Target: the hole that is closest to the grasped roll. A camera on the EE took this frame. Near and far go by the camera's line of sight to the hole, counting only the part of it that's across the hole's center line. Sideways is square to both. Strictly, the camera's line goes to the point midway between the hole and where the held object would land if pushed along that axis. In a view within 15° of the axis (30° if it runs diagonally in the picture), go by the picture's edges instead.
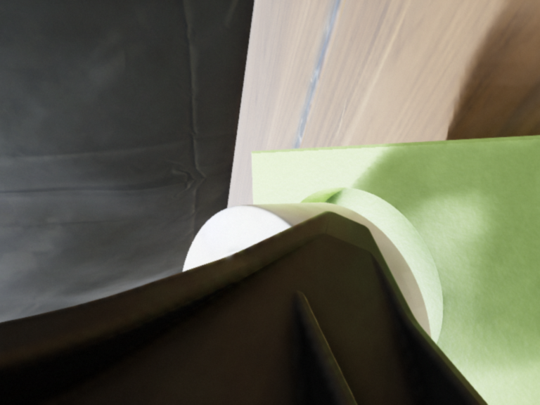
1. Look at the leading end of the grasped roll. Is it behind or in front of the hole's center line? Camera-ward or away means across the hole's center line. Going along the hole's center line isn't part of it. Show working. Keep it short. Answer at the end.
Leading end at (321, 317), hole at (344, 285)
Gap along the axis ≈ 22.7 mm
Pushed straight in, it lands at (365, 297)
Its miss has a component of 14.3 px toward the viewer
Scale that way ≈ 2.36 px/mm
Offset = 14.3 / 2.36 = 6.1 mm
Answer: In front
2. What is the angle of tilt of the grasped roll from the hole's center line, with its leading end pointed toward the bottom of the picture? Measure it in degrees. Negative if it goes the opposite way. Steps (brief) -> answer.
Leading end at (321, 317)
10 mm back along its center line: (297, 324)
If it were straight, that would be at (298, 327)
The difference has a component of 3.0 px toward the top of the picture
At about 3.84 px/mm, that's 3.0 / 3.84 = 0.8 mm
Its tail end leans asin(0.8 / 10) = 5° that way, so its leading end points toward the bottom of the picture
Answer: 5
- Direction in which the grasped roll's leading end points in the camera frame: [0.75, -0.02, 0.66]
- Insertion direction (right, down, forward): [0.72, -0.09, 0.69]
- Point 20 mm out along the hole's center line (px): (306, 300)
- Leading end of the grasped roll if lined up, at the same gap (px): (300, 302)
